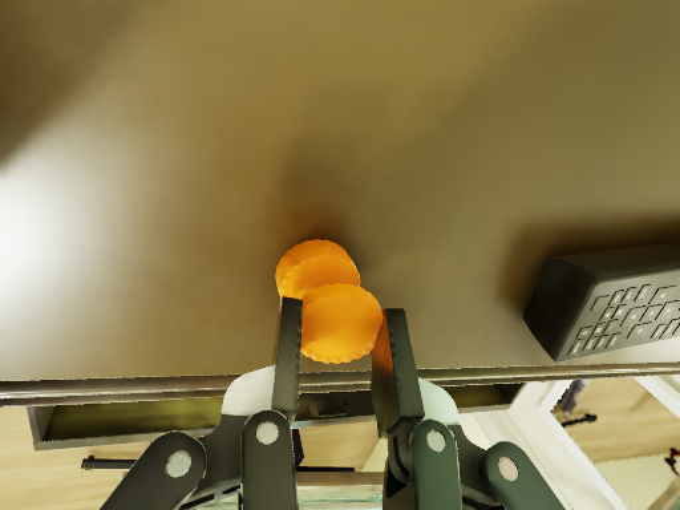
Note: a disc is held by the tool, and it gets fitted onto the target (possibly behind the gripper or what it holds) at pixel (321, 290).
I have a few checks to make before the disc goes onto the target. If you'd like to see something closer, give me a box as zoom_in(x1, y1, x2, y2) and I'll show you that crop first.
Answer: zoom_in(220, 190, 420, 390)
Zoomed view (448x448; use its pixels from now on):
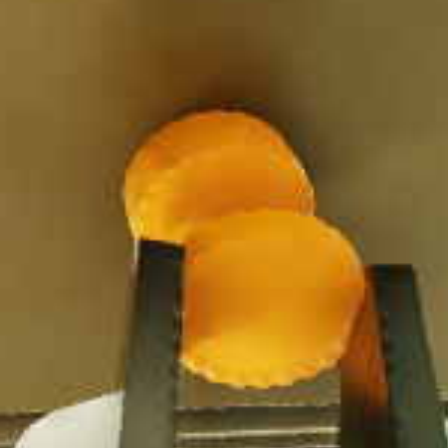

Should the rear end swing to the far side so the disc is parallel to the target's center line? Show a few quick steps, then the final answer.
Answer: If it were straight, the disc would be seen about 45° from end-on
It's seen about 42° from end-on
Its rear end leans 45 - 42 = 3° to the near side, so its leading end points to the far side
Answer: Yes

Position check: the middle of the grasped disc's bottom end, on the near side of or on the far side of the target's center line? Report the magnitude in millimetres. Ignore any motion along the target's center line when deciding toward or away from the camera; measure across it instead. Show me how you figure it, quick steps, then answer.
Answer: Leading end at (261, 287), target at (227, 223)
Gap along the axis ≈ 16.4 mm
Pushed straight on, it lands at (237, 225)
Its miss has a component of 4.7 px to the far side
Scale that way ≈ 4.39 px/mm
Offset = 4.7 / 4.39 = 1.1 mm
Answer: Far side, 1.1 mm

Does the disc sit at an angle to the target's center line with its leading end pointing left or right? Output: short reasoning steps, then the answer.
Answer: Leading end at (261, 287)
10 mm back along its center line: (266, 332)
If it were straight, that would be at (278, 331)
The difference has a component of 11.4 px left
At about 6.74 px/mm, that's 11.4 / 6.74 = 1.7 mm
Its rear end leans asin(1.7 / 10) = 10° that way, so its leading end points right
Answer: Right

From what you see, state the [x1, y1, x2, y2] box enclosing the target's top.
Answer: [134, 145, 314, 293]

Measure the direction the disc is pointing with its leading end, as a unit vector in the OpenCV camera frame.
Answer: [-0.09, -0.54, 0.84]
